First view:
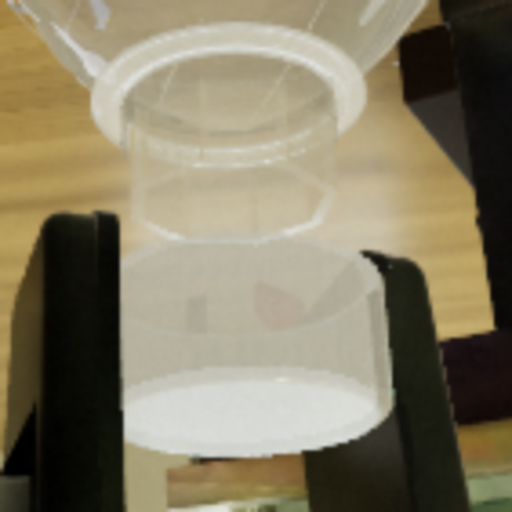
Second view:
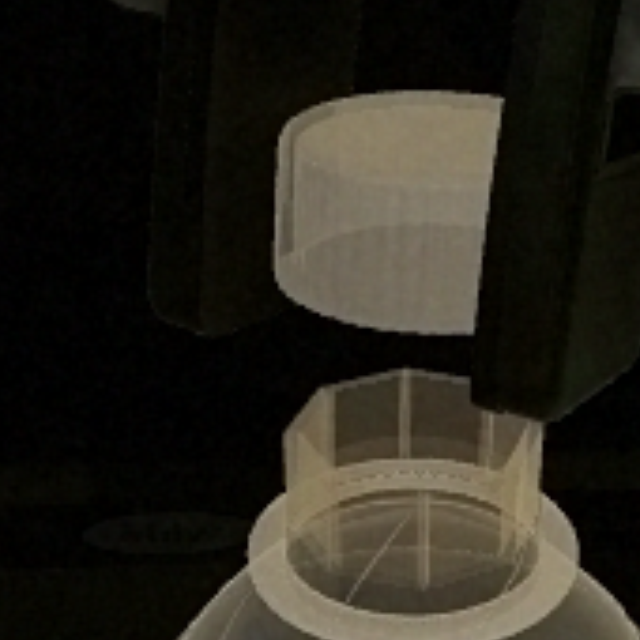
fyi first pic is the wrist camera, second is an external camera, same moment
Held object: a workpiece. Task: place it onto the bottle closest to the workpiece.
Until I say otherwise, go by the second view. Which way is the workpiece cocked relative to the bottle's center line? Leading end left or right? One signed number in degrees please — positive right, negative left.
-1
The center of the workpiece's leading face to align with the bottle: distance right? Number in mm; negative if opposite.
-1.3
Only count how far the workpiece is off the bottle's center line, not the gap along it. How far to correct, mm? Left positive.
1.3 mm
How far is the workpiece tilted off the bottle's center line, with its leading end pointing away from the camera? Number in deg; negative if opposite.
-2
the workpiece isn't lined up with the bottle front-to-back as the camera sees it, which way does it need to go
forward, toward the camera
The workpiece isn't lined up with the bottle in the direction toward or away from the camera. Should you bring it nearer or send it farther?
Nearer
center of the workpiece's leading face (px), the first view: (237, 291)
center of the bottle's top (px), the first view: (230, 205)
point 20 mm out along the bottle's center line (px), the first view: (237, 379)
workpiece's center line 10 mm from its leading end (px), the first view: (241, 387)
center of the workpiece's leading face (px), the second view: (433, 270)
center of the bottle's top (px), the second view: (413, 427)
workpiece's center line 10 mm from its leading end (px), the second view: (439, 166)
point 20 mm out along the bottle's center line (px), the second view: (420, 223)
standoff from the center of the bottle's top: 12.8 mm
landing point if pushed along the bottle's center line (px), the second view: (428, 393)
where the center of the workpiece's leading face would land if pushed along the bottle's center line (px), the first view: (232, 179)
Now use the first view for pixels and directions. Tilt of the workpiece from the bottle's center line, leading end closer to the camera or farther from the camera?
farther
